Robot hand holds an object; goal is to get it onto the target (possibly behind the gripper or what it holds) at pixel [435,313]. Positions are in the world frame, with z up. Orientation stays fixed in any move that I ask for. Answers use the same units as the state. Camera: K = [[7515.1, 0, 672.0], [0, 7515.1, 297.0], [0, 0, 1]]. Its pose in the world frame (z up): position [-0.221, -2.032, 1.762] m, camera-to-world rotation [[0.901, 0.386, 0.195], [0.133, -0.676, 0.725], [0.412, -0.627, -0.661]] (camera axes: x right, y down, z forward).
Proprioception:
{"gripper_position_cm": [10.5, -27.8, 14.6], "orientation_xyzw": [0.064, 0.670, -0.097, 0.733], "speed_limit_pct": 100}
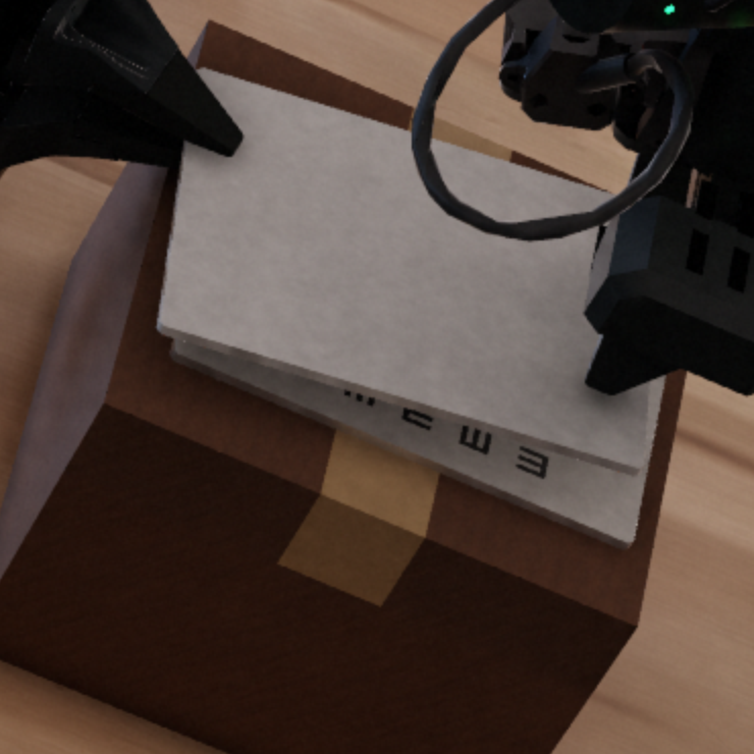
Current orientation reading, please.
[0.064, 0.670, -0.097, 0.733]
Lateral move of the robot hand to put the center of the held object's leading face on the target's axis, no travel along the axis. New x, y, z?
[12.0, -26.9, 14.6]
